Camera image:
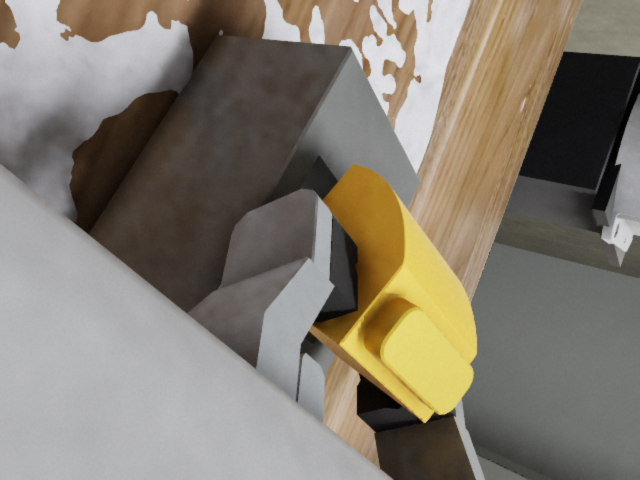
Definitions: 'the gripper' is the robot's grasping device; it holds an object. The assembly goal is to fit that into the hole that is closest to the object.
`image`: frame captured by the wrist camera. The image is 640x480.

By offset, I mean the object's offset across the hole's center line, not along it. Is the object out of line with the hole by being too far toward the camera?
Yes

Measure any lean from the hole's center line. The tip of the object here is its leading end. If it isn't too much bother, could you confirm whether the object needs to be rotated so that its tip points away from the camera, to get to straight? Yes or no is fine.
No

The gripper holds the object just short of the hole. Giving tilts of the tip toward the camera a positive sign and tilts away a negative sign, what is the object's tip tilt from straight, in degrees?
-17°

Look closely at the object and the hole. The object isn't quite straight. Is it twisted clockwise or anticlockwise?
clockwise

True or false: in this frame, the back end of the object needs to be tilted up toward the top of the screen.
True
